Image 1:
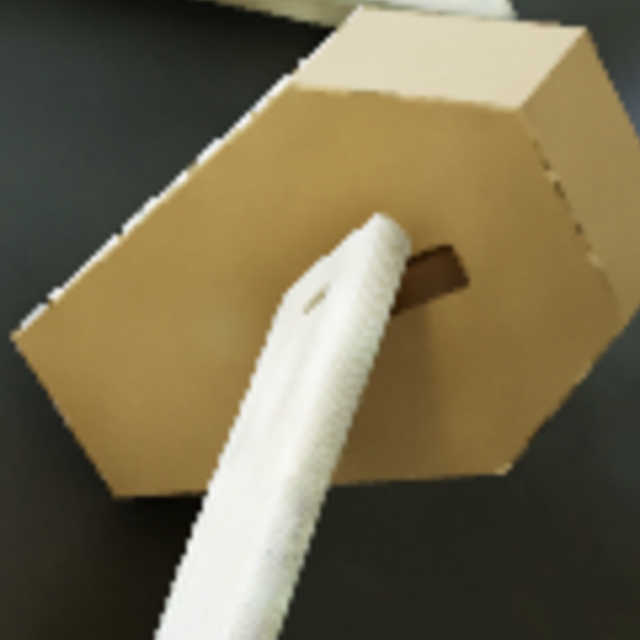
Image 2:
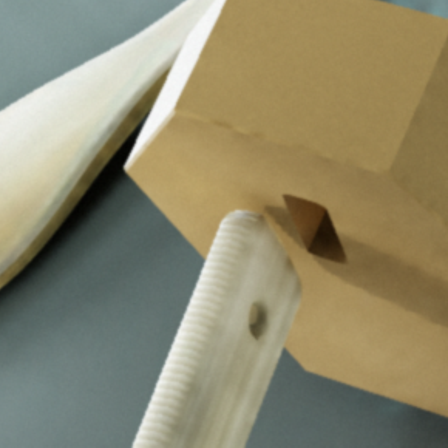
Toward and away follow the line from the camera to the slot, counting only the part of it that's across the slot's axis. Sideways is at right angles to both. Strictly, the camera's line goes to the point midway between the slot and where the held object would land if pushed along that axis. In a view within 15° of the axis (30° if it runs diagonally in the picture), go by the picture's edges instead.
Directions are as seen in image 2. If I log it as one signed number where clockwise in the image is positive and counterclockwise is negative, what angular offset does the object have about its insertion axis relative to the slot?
-13°
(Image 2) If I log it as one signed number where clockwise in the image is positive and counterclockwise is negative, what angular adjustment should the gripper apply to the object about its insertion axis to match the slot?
13°
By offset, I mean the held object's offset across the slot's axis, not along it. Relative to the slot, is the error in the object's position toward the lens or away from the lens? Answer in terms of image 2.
Away from the lens
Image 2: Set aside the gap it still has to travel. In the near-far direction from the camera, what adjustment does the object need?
Move it nearer the camera.
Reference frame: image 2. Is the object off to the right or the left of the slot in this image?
The left
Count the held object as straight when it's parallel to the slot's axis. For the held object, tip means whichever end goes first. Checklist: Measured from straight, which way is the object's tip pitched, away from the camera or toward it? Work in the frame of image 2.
The tip is pitched 13° away from the camera.
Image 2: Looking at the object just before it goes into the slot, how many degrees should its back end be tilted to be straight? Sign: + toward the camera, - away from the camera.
-13°
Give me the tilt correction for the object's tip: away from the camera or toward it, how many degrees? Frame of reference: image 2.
Toward the camera, 13°
